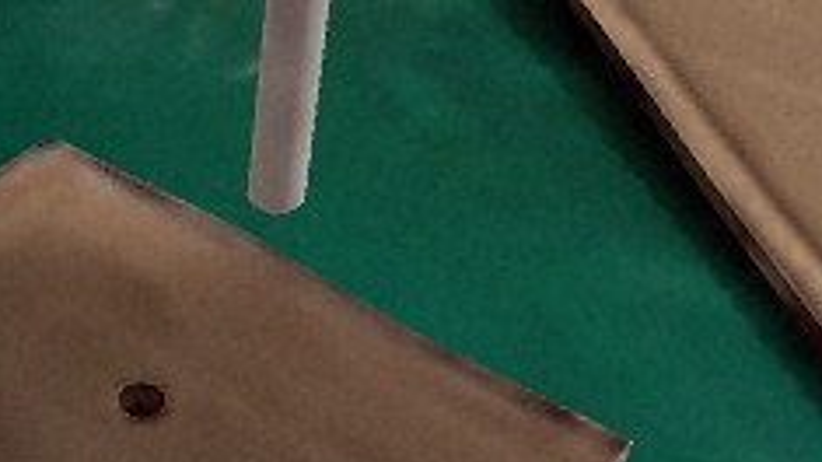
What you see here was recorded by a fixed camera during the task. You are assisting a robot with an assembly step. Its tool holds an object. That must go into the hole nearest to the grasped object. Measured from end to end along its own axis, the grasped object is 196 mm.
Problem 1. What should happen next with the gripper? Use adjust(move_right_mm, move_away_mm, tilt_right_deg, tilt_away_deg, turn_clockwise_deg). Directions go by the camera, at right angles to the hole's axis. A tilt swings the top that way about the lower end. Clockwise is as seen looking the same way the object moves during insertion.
adjust(-10.0, -2.4, 1, 0, 0)

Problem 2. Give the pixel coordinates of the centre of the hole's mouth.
[141, 399]

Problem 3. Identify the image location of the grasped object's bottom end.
[275, 201]

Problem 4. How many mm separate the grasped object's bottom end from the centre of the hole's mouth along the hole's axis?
22.3 mm

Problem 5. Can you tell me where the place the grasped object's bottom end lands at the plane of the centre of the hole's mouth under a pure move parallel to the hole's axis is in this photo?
[250, 390]

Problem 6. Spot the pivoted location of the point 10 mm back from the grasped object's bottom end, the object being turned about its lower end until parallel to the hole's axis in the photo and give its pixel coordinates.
[289, 99]
